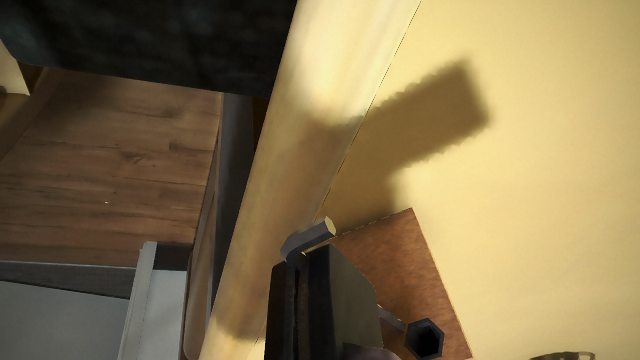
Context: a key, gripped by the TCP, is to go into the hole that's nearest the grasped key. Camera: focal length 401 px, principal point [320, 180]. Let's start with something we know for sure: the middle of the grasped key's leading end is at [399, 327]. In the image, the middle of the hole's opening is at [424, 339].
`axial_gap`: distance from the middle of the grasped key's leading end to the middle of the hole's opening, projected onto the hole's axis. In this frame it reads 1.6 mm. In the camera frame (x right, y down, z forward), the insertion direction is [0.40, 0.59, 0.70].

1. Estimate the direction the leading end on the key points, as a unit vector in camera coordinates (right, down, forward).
[0.54, 0.52, 0.66]
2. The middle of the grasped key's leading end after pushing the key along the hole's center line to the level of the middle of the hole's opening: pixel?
[401, 329]
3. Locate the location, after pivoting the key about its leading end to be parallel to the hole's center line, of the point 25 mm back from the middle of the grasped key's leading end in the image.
[375, 295]
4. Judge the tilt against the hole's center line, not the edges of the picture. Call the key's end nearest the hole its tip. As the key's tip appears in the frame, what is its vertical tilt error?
Tip tilted up
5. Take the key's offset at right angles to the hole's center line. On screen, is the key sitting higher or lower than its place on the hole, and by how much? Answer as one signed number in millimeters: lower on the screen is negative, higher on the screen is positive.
+4 mm
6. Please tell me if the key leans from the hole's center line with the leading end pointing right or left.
right
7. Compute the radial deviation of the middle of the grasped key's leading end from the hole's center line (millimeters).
8
